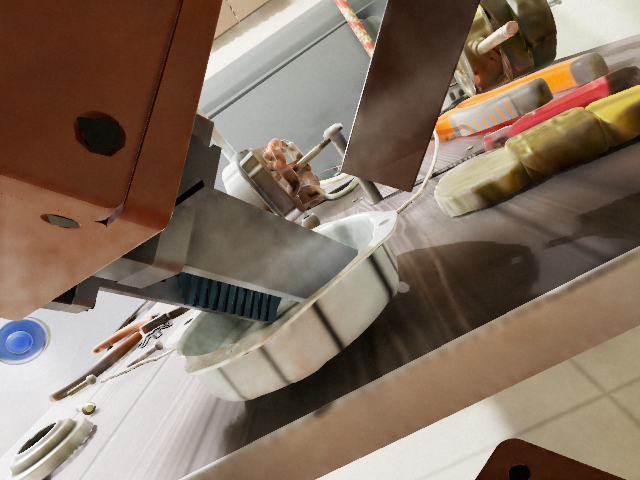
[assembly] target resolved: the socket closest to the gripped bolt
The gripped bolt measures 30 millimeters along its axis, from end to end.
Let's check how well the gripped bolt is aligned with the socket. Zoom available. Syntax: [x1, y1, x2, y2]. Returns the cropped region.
[300, 120, 430, 250]
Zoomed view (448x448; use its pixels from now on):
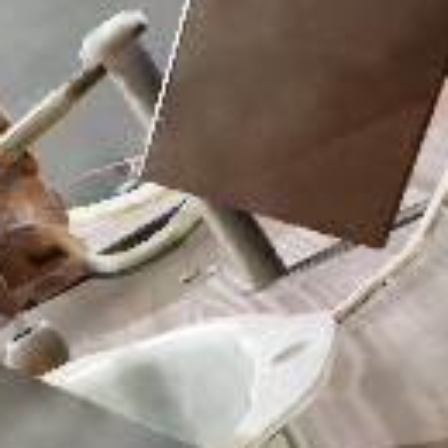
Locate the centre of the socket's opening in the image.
[291, 352]
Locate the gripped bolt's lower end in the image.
[271, 281]
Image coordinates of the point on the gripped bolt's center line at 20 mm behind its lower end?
[162, 113]
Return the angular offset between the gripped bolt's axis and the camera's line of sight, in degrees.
79
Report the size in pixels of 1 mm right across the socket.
10.1
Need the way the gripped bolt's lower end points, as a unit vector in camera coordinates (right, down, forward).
[0.56, 0.80, 0.19]
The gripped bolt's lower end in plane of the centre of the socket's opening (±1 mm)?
no
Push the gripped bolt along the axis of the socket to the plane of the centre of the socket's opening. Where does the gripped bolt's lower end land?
[304, 338]
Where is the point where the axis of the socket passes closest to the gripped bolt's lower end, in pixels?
[257, 295]
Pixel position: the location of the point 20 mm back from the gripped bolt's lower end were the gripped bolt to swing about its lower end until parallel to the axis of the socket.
[171, 108]
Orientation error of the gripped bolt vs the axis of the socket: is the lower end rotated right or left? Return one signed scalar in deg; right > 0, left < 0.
+3
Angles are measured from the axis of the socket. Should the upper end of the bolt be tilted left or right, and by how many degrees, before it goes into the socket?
Right, 3 degrees
